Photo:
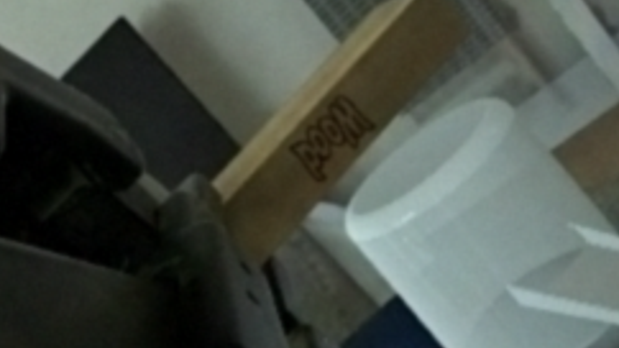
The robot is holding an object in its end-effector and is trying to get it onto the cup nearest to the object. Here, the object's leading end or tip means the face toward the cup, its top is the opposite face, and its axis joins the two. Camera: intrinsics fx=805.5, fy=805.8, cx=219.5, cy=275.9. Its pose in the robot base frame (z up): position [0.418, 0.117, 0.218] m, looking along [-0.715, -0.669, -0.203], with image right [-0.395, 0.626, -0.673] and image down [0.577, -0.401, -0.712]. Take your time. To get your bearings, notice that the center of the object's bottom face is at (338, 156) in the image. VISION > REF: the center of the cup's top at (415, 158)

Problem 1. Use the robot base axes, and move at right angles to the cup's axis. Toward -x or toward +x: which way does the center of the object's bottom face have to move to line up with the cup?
-x
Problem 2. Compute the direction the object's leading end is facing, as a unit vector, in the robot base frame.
[-0.07, -0.04, -1.00]
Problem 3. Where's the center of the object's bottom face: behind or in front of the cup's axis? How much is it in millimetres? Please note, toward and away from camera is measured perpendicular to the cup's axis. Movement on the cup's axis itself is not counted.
Hard to tell from this view: somewhere between 10.0 mm in front and 0.0 mm. I'd look again from closer, or from another side.
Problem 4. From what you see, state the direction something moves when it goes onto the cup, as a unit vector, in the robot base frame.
[0.00, 0.00, -1.00]
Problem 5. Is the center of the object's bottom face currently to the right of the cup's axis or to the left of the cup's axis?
left
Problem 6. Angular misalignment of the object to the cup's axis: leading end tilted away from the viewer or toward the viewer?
away
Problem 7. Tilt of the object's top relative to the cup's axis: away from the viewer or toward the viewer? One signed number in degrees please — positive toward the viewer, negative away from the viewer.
4.6
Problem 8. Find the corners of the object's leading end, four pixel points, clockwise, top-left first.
(411, 53), (474, 30), (247, 283), (208, 276)
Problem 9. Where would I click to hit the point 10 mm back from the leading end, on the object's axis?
(308, 123)
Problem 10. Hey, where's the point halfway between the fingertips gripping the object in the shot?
(206, 251)
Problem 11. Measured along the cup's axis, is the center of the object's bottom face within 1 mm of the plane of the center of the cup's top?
no
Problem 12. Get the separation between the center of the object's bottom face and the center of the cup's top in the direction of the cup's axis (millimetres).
12.3
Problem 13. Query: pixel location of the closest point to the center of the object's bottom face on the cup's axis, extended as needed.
(380, 117)
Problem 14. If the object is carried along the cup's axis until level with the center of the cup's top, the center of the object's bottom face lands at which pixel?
(373, 197)
